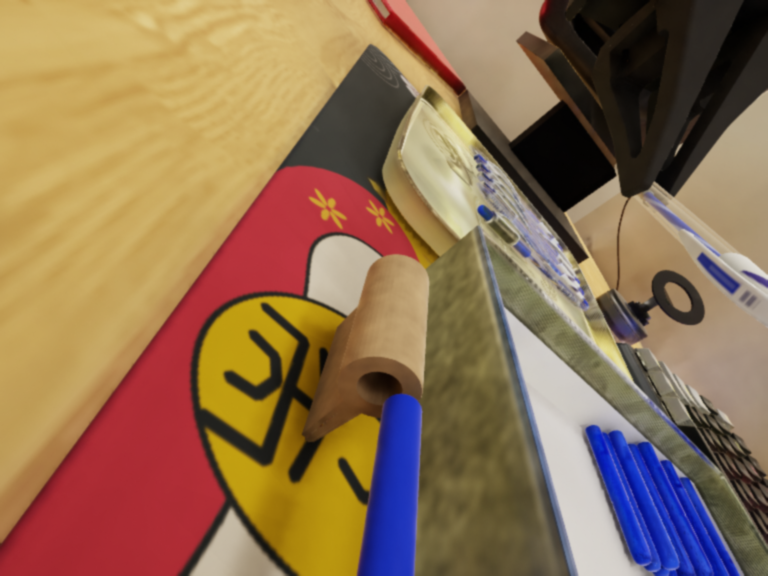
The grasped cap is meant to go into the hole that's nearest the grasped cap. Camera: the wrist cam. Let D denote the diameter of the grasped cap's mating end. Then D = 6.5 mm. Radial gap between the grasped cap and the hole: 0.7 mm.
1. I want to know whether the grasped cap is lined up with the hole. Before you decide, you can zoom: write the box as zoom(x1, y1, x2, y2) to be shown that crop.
zoom(300, 316, 560, 576)
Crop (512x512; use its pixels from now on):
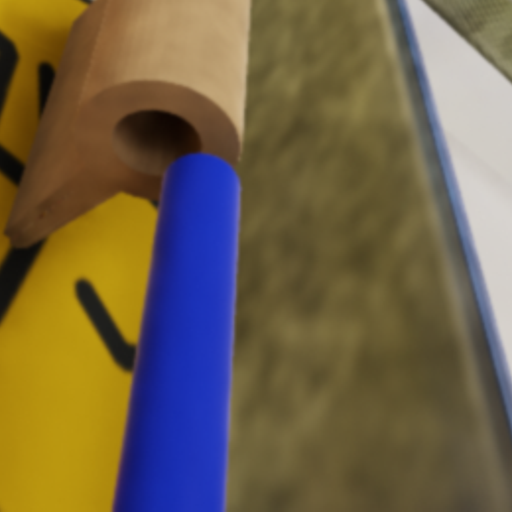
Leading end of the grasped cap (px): [201, 180]
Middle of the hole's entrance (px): [156, 143]
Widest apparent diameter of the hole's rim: 91 px
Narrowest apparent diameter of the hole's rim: 65 px
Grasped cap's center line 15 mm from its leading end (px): [186, 334]
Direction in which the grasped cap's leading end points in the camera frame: [0.11, -0.48, 0.87]
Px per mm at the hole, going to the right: 11.4
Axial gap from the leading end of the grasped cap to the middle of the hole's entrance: 3.6 mm
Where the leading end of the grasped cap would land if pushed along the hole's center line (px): [204, 149]
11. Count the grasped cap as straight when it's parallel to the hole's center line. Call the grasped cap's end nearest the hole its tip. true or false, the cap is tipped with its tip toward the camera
false
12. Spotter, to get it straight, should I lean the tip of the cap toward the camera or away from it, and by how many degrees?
Toward the camera, 4°
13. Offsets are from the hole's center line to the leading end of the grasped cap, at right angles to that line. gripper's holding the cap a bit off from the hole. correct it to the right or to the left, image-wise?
to the left
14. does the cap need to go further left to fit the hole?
yes
